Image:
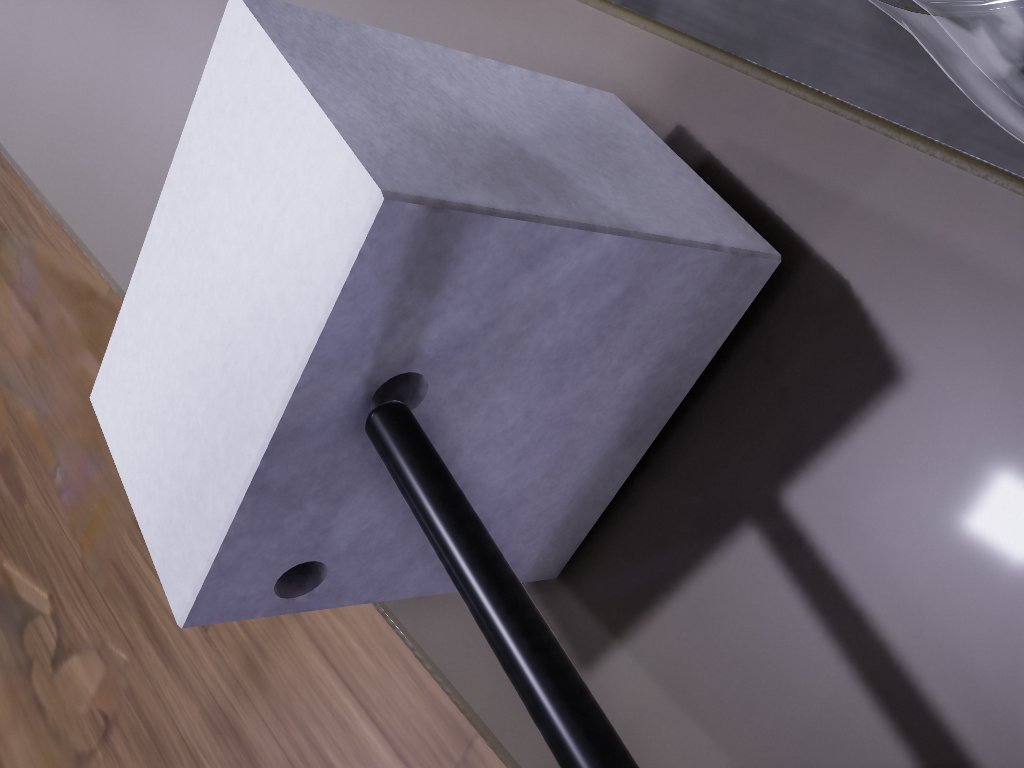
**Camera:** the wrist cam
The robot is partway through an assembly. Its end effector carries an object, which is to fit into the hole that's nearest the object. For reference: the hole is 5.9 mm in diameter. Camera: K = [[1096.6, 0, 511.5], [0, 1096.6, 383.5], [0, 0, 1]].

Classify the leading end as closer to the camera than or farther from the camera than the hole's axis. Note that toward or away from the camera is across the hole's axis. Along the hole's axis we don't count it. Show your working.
Leading end at [382, 412], hole at [399, 396]
Gap along the axis ≈ 1.2 mm
Pushed straight in, it lands at [377, 404]
Its miss has a component of 4.5 px closer to the camera
Scale that way ≈ 6.6 px/mm
Offset = 4.5 / 6.6 = 0.7 mm
Final answer: Closer

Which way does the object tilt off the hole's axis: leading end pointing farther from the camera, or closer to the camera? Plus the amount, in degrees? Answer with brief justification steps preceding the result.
If it were straight, the object would be seen about 53° from end-on
It's seen about 60° from end-on
Its rear end leans 60 - 53 = 7° farther from the camera, so its leading end points closer to the camera
Final answer: Closer, 7°

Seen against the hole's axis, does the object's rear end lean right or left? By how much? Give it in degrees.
0°
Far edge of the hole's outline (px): [409, 412]
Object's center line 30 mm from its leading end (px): [553, 692]
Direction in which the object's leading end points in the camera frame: [-0.51, -0.72, 0.47]
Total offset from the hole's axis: 2.2 mm
